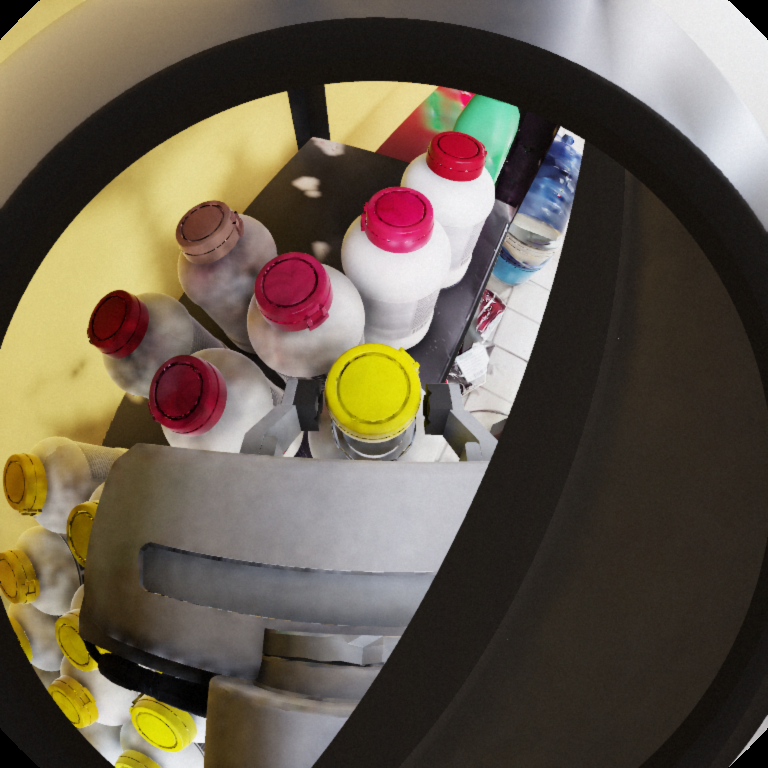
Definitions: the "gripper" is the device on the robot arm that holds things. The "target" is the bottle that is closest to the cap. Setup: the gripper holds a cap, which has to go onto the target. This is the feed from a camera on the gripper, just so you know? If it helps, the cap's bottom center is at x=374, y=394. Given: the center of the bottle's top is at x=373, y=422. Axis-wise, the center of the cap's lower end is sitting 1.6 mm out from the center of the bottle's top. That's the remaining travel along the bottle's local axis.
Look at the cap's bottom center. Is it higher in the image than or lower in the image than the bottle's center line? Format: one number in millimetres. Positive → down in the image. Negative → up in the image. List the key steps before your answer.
Bottom at x=374, y=394, bottle at x=373, y=422
Gap along the axis ≈ 1.6 mm
Pushed straight on, it lands at x=374, y=395
Its miss has a component of 27.2 px up in the image
Scale that way ≈ 2.09 px/mm
Offset = 27.2 / 2.09 = 13.0 mm
=> -13.0

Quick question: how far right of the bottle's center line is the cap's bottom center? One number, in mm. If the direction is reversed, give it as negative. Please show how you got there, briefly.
Bottom at x=374, y=394, bottle at x=373, y=422
Gap along the axis ≈ 1.6 mm
Pushed straight on, it lands at x=374, y=395
Its miss has a component of 0.7 px right
Scale that way ≈ 2.13 px/mm
Offset = 0.7 / 2.13 = 0.3 mm
=> 0.3

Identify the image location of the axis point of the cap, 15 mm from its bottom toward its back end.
x=374, y=386

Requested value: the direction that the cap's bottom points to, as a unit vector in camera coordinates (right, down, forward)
[-0.03, 0.24, 0.97]

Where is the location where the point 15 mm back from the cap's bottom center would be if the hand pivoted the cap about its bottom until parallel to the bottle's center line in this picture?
x=374, y=386
